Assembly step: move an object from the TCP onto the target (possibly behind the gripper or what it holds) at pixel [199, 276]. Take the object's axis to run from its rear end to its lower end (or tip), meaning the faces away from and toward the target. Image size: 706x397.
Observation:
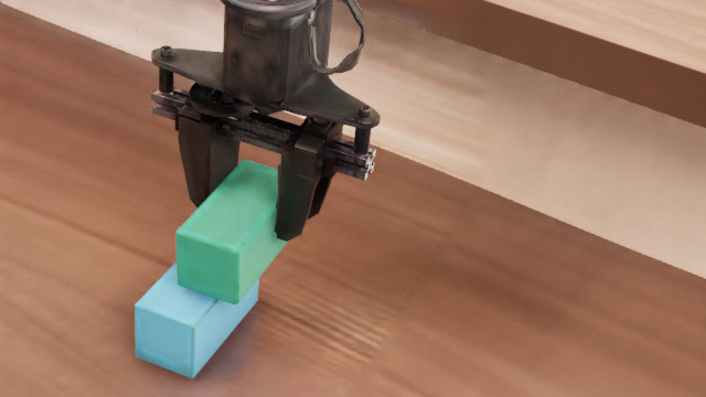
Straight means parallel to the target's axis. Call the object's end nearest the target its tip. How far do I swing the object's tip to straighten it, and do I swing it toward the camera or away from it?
1.8°, toward the camera
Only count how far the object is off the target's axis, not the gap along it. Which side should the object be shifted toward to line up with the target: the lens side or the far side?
the lens side
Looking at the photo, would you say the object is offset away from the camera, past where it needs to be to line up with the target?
Yes
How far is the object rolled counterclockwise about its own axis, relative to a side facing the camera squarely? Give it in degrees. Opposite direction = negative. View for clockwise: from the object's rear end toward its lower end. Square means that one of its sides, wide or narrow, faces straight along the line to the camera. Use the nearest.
-27.4
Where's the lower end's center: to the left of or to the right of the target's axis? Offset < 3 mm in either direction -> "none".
Right
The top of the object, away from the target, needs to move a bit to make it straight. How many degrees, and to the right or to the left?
1.8° to the right
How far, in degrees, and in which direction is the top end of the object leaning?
1.8° to the left
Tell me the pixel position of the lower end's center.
[240, 255]
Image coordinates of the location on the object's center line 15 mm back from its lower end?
[240, 228]
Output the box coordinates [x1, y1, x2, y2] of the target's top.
[132, 230, 262, 327]
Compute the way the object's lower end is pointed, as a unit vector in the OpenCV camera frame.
[-0.06, 0.81, 0.59]
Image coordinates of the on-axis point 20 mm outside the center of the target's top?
[200, 238]
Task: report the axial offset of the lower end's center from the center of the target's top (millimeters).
3
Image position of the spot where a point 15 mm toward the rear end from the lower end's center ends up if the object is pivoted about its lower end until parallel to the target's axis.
[241, 227]
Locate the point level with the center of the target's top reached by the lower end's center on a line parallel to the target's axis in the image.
[239, 261]
